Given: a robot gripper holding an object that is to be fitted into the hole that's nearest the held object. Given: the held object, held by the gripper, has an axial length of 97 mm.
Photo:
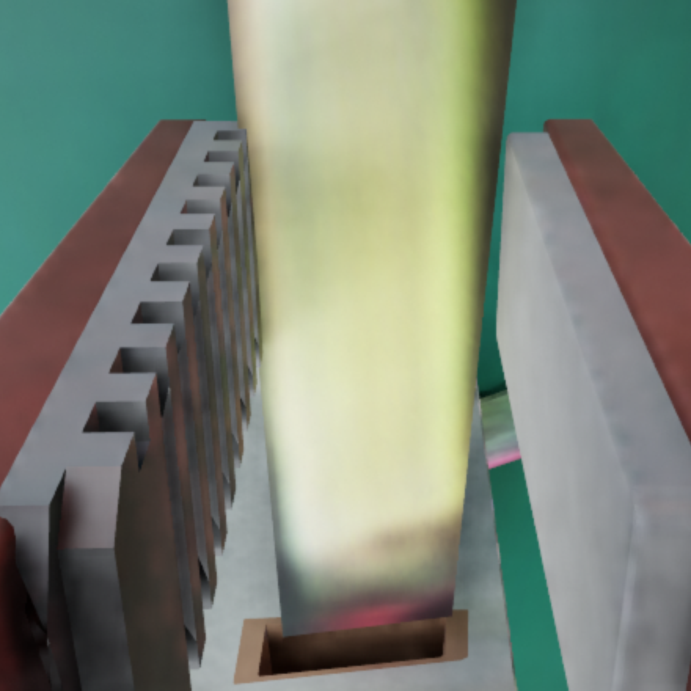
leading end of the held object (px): (369, 613)
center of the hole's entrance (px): (354, 645)
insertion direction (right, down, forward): [-0.04, 0.78, 0.62]
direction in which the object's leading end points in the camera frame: [-0.03, 0.85, 0.53]
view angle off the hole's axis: 26°
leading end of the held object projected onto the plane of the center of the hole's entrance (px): (369, 620)
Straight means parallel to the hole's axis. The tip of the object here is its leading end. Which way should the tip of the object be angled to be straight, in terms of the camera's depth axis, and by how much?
Away from the camera, 7°
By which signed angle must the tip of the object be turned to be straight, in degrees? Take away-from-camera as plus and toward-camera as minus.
+7°
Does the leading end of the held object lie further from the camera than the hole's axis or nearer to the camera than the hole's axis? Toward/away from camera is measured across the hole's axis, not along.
further
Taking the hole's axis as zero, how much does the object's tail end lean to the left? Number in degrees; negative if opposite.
0
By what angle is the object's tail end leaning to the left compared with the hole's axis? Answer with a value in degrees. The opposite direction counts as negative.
0
